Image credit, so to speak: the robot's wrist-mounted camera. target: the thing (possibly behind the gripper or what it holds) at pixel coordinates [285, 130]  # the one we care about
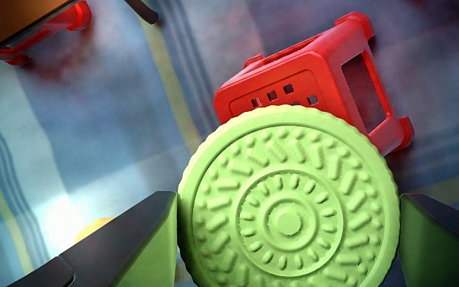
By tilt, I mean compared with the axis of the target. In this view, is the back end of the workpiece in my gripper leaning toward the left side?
No
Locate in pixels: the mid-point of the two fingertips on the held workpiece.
[280, 217]
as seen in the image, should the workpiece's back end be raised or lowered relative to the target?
it should be lowered.
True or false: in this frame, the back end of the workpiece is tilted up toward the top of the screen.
True
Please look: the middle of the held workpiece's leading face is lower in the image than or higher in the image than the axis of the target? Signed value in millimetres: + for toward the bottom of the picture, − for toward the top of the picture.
+14.9
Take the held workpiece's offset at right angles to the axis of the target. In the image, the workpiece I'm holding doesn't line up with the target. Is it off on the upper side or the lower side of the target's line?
lower
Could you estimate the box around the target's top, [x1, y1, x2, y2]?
[205, 42, 372, 208]
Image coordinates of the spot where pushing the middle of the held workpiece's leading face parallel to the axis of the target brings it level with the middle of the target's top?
[299, 197]
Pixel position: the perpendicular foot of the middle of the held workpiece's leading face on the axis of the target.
[270, 142]
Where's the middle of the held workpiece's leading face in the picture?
[285, 214]
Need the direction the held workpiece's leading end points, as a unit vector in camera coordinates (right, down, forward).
[0.00, -0.10, 0.99]
